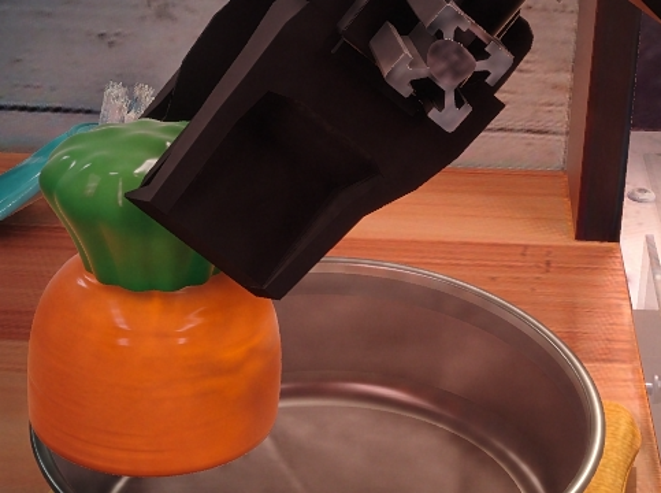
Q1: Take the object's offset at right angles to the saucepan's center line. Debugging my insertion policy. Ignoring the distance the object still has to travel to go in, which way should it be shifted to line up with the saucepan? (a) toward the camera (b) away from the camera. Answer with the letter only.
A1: b

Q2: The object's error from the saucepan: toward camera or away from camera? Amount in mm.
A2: Toward camera, 14.1 mm.

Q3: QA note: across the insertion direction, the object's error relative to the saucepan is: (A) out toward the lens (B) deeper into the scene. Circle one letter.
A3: A

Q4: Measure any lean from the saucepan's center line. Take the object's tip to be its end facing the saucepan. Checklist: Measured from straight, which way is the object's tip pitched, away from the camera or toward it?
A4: The tip is pitched 2° toward the camera.

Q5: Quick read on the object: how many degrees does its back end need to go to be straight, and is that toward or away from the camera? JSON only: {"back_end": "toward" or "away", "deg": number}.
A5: {"back_end": "toward", "deg": 2}

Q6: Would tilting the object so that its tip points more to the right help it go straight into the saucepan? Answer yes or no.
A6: yes

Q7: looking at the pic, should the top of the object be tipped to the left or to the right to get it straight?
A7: left

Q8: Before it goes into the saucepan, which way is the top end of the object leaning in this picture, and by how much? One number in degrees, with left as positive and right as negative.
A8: -5°

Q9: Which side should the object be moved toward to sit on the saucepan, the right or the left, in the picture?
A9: right
